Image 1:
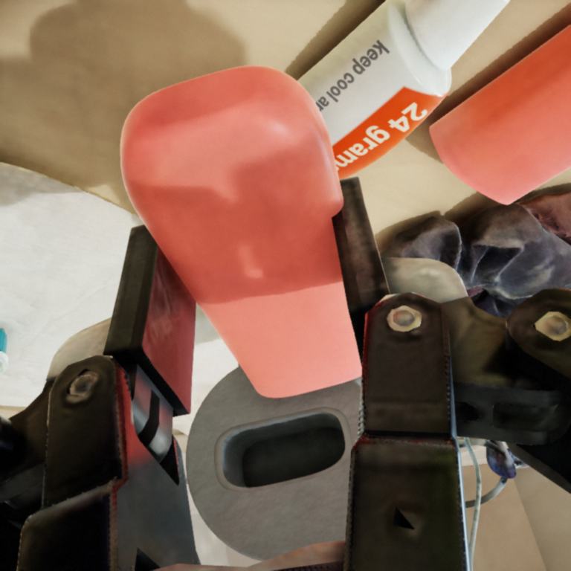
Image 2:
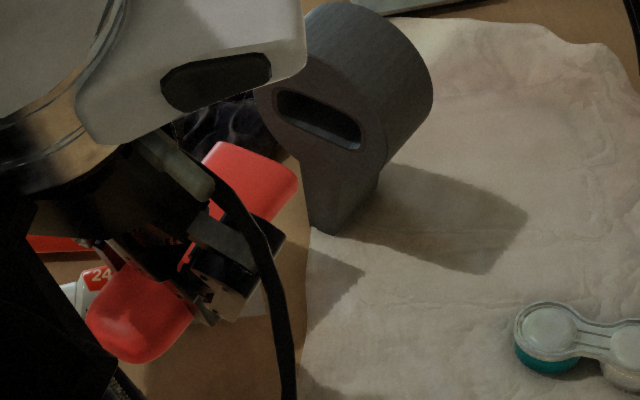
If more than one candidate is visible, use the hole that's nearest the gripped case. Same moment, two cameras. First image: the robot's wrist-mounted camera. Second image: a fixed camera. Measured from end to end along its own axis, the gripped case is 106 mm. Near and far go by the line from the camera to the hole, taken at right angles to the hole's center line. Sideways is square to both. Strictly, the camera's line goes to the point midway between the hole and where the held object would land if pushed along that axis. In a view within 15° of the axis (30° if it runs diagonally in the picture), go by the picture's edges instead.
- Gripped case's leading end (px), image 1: (315, 361)
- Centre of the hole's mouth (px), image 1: (282, 449)
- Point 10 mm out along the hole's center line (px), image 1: (276, 445)
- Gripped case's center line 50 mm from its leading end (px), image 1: (280, 283)
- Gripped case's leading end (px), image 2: (257, 165)
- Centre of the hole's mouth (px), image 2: (318, 118)
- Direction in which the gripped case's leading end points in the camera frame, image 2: [0.53, -0.69, 0.50]
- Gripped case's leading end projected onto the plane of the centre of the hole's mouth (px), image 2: (284, 137)
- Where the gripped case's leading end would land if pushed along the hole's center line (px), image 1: (322, 378)
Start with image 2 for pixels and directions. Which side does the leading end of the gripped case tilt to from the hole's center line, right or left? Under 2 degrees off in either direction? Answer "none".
Left
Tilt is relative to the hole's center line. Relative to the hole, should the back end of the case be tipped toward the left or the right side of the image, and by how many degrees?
Toward the left side, 4 degrees
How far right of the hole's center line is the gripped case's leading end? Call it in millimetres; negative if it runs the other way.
-5.1
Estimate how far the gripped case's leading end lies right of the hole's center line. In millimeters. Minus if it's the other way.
-5.1
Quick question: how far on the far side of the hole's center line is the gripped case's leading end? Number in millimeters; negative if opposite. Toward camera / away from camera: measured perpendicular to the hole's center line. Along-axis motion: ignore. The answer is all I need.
27.4
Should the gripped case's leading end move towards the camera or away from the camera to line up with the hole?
Towards
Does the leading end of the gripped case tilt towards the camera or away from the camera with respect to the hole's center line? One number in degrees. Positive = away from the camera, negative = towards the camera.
-4
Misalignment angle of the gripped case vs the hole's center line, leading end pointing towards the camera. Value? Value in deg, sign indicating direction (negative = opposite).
4
